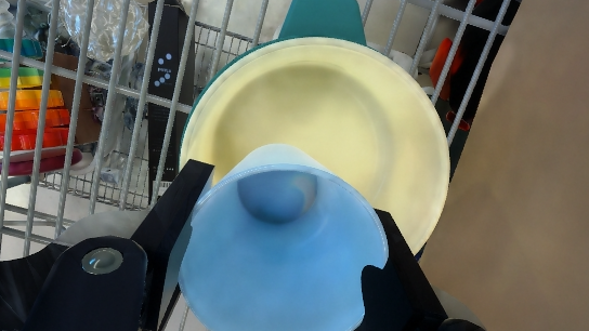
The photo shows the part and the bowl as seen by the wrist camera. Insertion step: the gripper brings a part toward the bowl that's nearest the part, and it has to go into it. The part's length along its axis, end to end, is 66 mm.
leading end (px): (277, 185)
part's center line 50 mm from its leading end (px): (280, 236)
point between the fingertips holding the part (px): (282, 208)
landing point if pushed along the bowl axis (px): (277, 183)
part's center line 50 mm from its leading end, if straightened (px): (279, 235)
